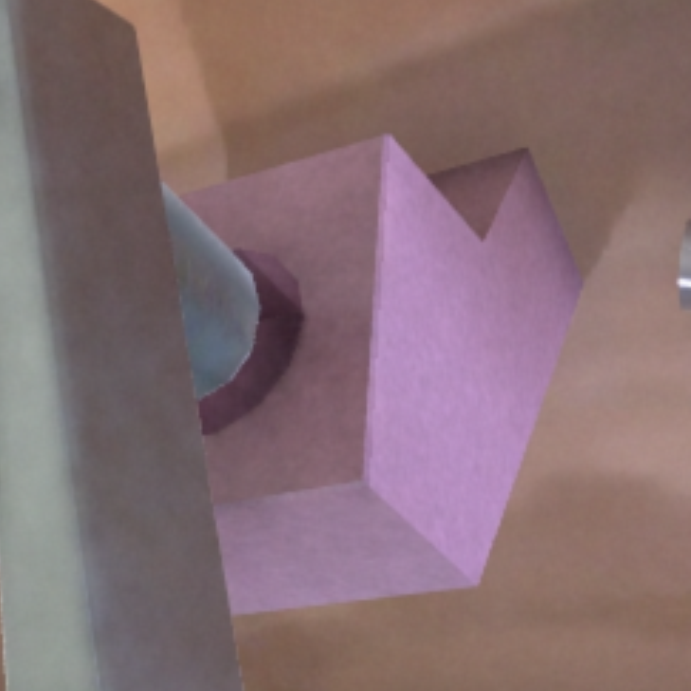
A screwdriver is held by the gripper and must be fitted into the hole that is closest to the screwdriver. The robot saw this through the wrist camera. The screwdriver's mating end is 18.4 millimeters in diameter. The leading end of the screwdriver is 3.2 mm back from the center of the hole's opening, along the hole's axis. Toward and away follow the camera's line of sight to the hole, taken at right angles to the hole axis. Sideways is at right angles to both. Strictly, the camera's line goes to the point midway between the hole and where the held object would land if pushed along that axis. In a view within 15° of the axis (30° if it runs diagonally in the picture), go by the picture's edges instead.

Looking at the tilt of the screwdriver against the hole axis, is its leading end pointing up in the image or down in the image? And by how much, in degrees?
Up, 2°
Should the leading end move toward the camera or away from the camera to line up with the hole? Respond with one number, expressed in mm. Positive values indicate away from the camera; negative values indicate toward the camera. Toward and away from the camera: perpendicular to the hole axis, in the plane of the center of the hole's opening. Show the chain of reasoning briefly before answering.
Leading end at (190, 331), hole at (207, 341)
Gap along the axis ≈ 3.2 mm
Pushed straight in, it lands at (207, 347)
Its miss has a component of 3.5 px toward the camera
Scale that way ≈ 6.71 px/mm
Offset = 3.5 / 6.71 = 0.5 mm
=> 0.5
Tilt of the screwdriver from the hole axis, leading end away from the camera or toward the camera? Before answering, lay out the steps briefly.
Leading end at (190, 331)
10 mm back along its center line: (147, 296)
If it were straight, that would be at (135, 281)
The difference has a component of 17.2 px toward the camera
At about 6.62 px/mm, that's 17.2 / 6.62 = 2.6 mm
Its rear end leans asin(2.6 / 10) = 15° that way, so its leading end points away from the camera
=> Away
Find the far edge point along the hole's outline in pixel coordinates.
(153, 292)
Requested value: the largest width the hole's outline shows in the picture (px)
216 px
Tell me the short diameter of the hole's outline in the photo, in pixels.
152 px
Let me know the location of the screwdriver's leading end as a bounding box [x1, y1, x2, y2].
[119, 259, 264, 406]
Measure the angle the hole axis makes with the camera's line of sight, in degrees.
47°
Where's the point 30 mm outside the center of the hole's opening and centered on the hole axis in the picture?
(34, 183)
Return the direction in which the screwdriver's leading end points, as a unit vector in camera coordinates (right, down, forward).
[0.52, 0.42, 0.74]
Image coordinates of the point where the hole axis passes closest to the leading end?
(190, 326)
